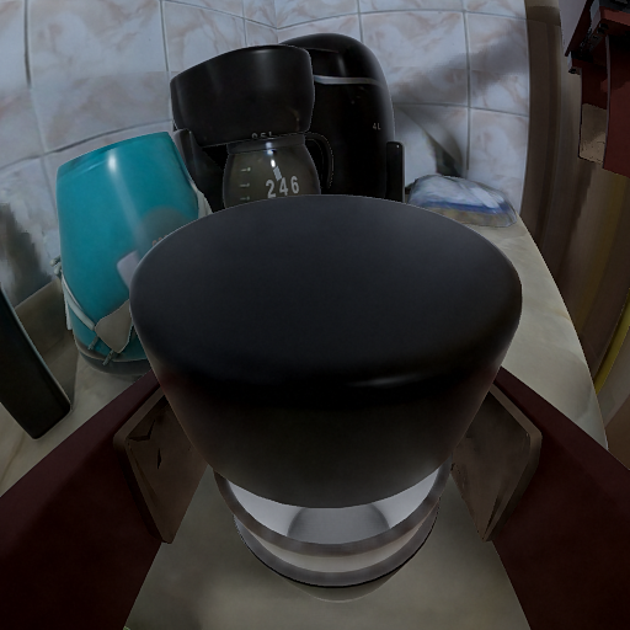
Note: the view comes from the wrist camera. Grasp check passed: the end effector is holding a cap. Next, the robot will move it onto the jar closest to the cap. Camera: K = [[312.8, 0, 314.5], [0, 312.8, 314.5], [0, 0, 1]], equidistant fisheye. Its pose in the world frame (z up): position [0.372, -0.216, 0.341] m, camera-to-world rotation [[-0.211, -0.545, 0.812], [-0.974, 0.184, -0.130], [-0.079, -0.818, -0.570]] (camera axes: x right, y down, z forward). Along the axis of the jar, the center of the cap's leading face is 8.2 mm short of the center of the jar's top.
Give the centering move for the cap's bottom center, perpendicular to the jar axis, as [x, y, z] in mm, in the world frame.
[-8.2, 1.5, 0.0]
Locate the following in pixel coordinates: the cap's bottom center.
[325, 364]
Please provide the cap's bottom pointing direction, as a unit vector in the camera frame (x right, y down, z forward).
[0.01, 0.82, 0.58]
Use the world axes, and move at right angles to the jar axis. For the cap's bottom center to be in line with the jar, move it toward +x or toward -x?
-x
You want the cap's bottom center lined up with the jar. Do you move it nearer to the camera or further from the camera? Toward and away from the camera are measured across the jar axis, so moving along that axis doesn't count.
nearer
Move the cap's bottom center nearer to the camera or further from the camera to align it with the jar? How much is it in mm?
nearer, 8.3 mm
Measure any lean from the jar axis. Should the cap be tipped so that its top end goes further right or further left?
left
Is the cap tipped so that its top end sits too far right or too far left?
right
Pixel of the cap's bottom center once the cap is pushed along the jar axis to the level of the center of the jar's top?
[327, 395]
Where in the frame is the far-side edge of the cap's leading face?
[319, 288]
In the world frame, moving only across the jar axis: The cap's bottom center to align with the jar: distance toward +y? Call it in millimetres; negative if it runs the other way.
1.5
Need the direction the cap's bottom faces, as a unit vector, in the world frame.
[0.02, 0.06, -1.00]
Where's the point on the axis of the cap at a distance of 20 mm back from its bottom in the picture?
[325, 254]
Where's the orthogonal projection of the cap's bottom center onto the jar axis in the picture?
[328, 402]
